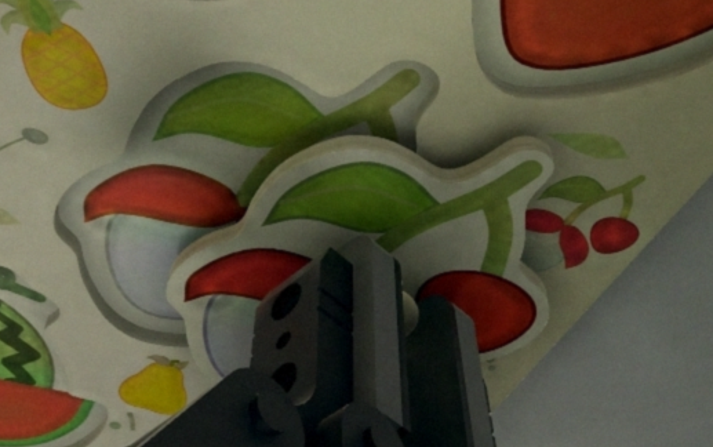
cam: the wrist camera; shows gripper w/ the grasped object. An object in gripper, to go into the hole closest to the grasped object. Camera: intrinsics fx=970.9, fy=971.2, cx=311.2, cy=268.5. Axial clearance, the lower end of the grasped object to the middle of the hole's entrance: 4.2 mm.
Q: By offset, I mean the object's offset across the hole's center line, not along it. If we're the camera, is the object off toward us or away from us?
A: away from us
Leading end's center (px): (359, 272)
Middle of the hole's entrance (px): (252, 215)
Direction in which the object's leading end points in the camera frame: [0.04, -0.68, 0.73]
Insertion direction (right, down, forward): [0.02, -0.68, 0.73]
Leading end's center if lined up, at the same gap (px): (251, 231)
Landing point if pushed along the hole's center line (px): (359, 256)
